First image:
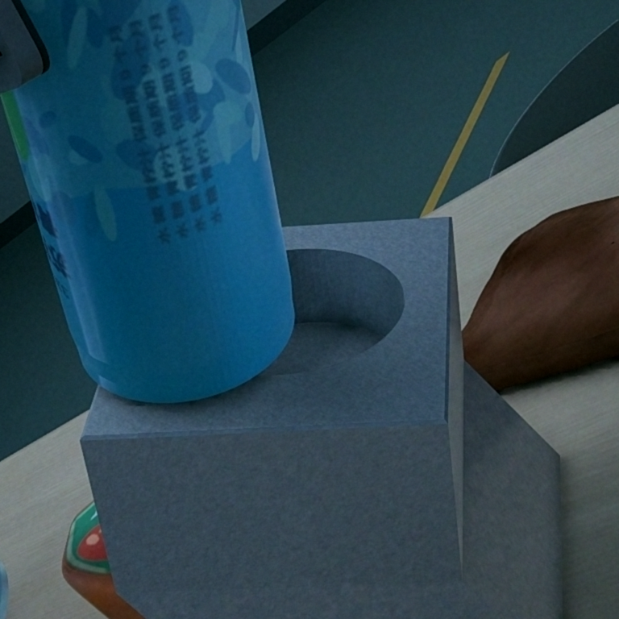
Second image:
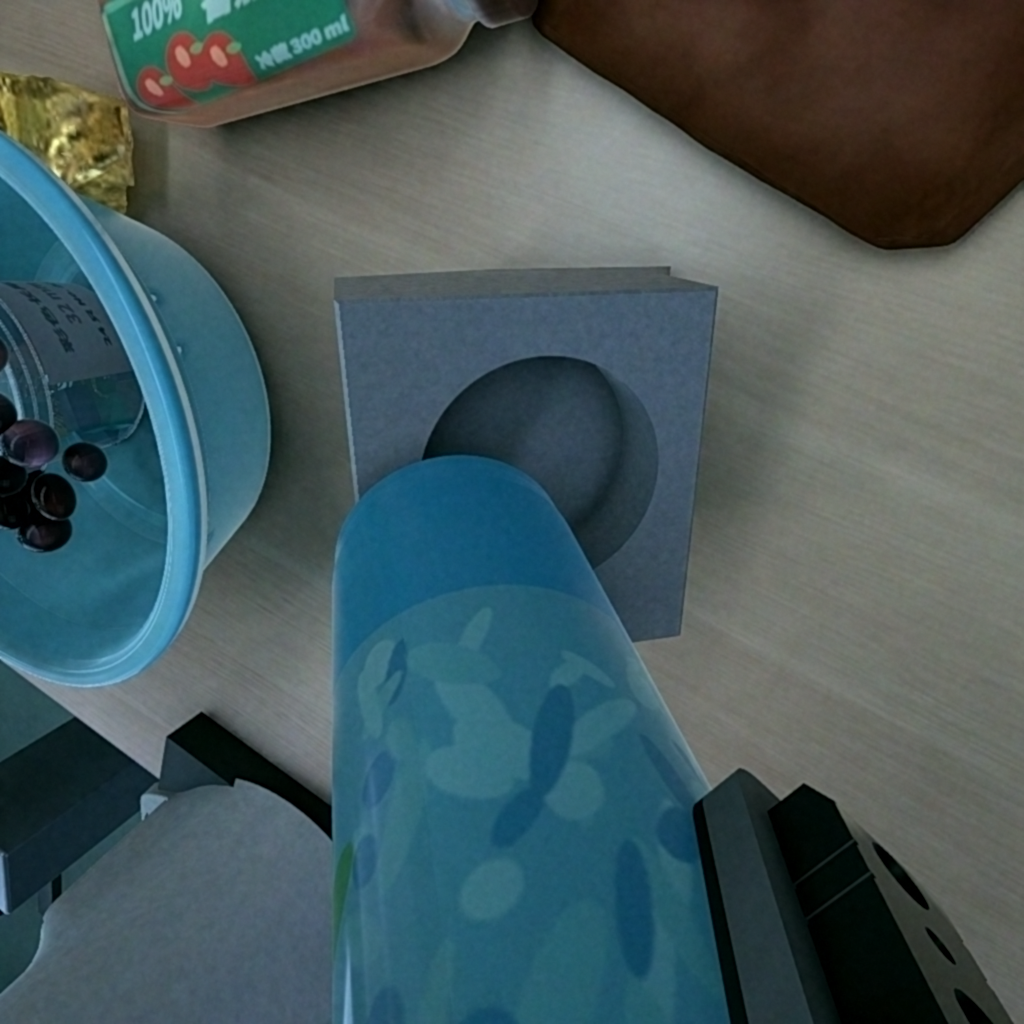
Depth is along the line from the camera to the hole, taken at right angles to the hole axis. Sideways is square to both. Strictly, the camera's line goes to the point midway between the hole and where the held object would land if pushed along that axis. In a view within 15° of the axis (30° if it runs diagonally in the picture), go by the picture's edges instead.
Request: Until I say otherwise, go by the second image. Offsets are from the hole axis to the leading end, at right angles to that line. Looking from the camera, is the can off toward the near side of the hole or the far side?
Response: Far side
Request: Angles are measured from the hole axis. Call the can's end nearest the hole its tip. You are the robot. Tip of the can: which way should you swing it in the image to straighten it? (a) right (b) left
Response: b
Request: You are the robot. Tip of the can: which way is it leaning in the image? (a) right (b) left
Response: a
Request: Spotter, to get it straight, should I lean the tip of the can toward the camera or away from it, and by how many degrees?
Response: Away from the camera, 6°
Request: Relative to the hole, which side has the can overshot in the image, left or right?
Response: Left
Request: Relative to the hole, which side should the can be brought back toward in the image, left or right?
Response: Right
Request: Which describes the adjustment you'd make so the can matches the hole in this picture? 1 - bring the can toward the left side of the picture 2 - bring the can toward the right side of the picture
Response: 2
